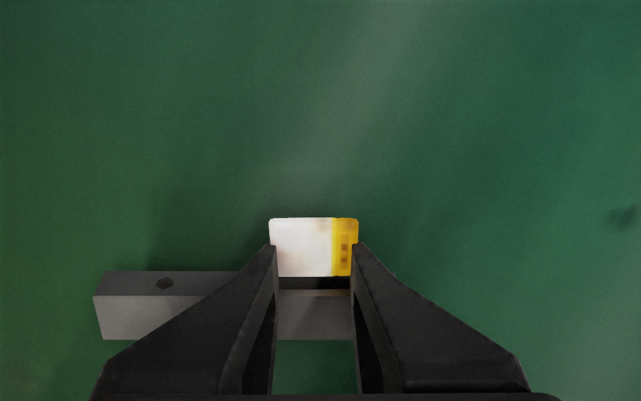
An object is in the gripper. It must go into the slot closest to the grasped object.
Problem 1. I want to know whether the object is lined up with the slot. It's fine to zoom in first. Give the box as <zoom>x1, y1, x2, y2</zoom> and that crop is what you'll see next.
<zoom>230, 150, 410, 330</zoom>
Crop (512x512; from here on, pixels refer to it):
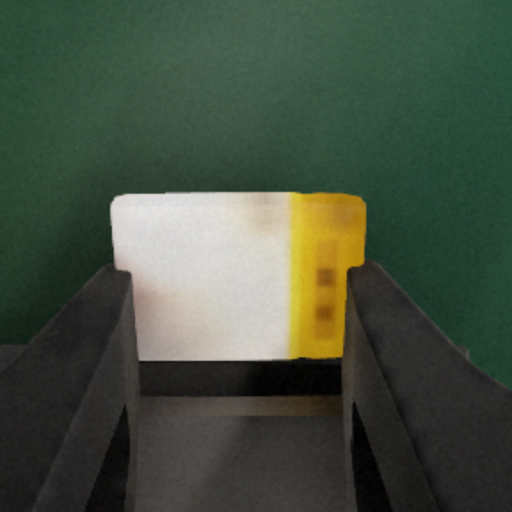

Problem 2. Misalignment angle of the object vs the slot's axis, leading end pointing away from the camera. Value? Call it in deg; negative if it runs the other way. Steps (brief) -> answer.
If it were straight, the object would be seen about 51° from end-on
It's seen about 41° from end-on
Its rear end leans 51 - 41 = 10° toward the camera, so its leading end points away from the camera
Answer: 10

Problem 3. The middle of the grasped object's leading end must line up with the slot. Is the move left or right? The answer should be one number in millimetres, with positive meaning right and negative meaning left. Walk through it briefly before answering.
Leading end at [241, 354], slot at [236, 379]
Gap along the axis ≈ 3.0 mm
Pushed straight in, it lands at [240, 377]
Its miss has a component of 4.4 px right
Scale that way ≈ 9.76 px/mm
Offset = 4.4 / 9.76 = 0.5 mm
Answer: -0.5
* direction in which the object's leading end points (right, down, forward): [0.01, 0.75, 0.67]
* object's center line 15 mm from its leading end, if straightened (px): [242, 232]
